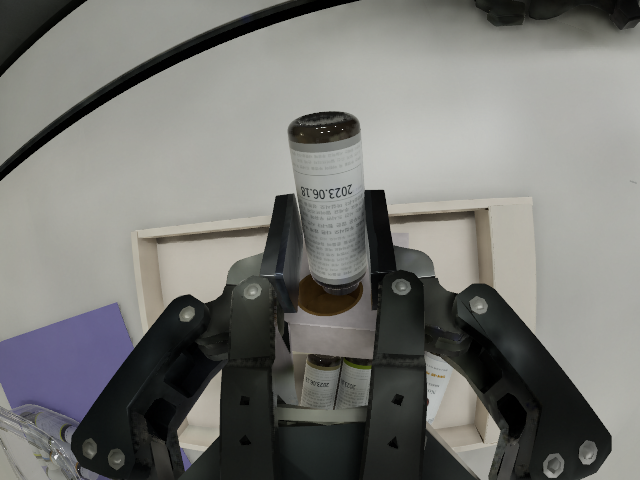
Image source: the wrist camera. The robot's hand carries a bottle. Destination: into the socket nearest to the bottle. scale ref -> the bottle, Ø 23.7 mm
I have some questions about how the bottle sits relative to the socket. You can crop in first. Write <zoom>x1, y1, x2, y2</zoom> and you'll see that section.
<zoom>180, 0, 570, 390</zoom>
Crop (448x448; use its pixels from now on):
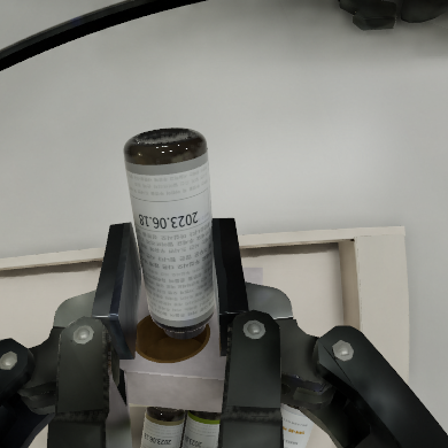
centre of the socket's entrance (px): (170, 333)
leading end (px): (184, 324)
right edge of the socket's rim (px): (206, 328)
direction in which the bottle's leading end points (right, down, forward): [0.11, 0.82, 0.57]
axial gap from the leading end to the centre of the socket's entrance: 12 mm
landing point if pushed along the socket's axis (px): (187, 346)
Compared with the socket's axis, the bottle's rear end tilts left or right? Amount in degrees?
right, 1°
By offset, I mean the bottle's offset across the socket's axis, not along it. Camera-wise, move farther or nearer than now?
Farther
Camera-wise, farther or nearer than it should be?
Nearer
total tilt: 1°
